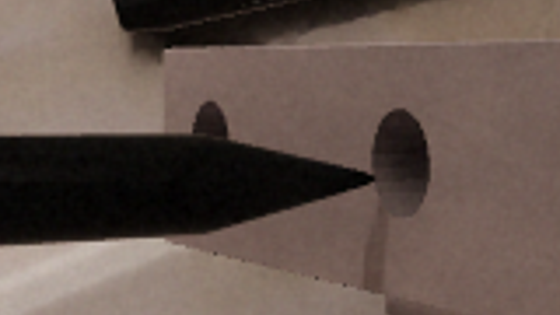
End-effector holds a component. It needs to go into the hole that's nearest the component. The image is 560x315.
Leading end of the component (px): [375, 178]
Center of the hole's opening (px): [399, 163]
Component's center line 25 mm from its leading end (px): [92, 187]
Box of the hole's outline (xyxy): [371, 108, 429, 219]
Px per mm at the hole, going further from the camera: 6.5
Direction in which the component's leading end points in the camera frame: [0.89, -0.01, 0.46]
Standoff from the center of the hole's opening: 0.7 mm
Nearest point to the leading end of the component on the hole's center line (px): [392, 164]
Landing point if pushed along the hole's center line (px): [383, 178]
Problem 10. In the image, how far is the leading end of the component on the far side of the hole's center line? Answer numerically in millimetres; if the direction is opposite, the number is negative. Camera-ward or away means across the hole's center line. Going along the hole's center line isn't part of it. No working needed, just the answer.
2.8
